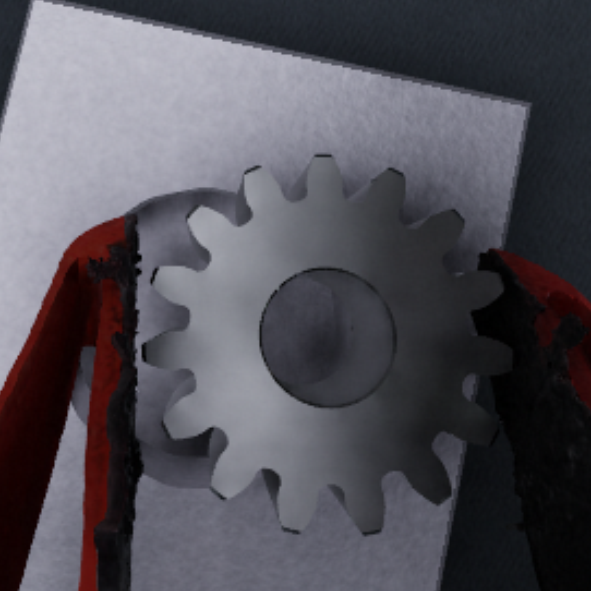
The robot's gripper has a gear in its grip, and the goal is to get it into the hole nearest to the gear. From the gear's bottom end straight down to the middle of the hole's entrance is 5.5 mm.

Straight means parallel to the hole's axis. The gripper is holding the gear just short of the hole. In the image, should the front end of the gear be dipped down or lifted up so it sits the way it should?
up
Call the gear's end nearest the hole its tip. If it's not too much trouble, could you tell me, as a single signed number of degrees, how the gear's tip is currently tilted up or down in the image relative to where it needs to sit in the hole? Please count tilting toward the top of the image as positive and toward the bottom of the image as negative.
-7°
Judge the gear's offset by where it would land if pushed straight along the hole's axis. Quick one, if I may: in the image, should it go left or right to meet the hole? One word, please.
left
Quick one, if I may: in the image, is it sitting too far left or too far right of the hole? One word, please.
right
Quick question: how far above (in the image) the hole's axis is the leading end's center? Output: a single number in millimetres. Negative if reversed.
1.6
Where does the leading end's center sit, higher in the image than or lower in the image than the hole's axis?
higher
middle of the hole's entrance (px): (204, 336)
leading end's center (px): (300, 330)
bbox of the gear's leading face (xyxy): [154, 187, 445, 485]
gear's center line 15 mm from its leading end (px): (314, 333)
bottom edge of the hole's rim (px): (205, 490)
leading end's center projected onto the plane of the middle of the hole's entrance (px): (295, 325)
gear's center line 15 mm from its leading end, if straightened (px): (315, 348)
